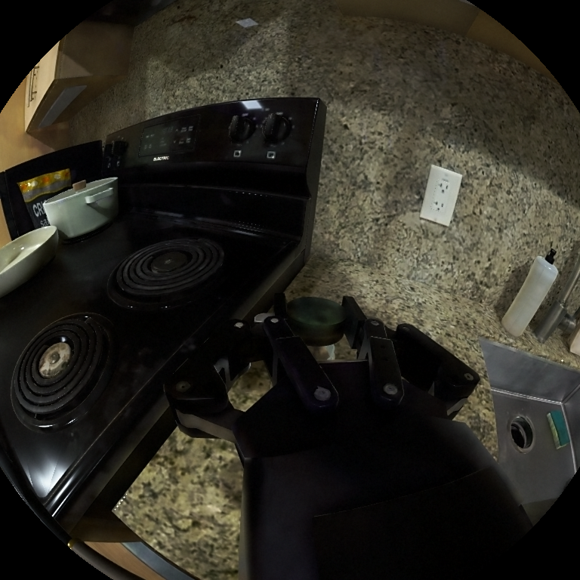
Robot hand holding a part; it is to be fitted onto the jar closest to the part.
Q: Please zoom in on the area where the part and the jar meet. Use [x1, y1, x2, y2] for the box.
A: [250, 270, 370, 390]
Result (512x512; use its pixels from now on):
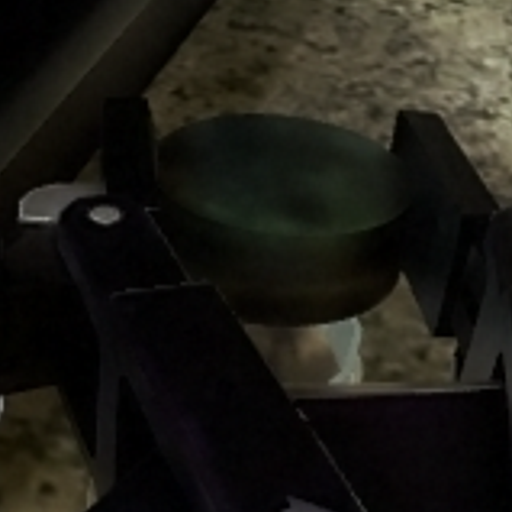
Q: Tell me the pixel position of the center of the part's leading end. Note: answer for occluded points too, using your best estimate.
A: (269, 251)
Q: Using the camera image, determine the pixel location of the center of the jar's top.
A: (254, 322)
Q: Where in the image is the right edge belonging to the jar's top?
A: (361, 343)
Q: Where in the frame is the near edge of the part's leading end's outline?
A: (252, 325)
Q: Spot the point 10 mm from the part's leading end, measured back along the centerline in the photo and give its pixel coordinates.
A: (276, 198)
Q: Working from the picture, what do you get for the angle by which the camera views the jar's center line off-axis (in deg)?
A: 42
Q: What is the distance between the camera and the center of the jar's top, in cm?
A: 18.0 cm
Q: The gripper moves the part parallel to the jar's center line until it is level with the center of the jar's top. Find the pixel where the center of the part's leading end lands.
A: (255, 322)
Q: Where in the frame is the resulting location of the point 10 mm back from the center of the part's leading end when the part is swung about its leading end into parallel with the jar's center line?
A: (278, 207)
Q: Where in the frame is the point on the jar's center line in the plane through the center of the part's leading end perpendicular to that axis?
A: (268, 252)
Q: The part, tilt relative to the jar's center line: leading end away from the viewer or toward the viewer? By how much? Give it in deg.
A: 15 degrees toward
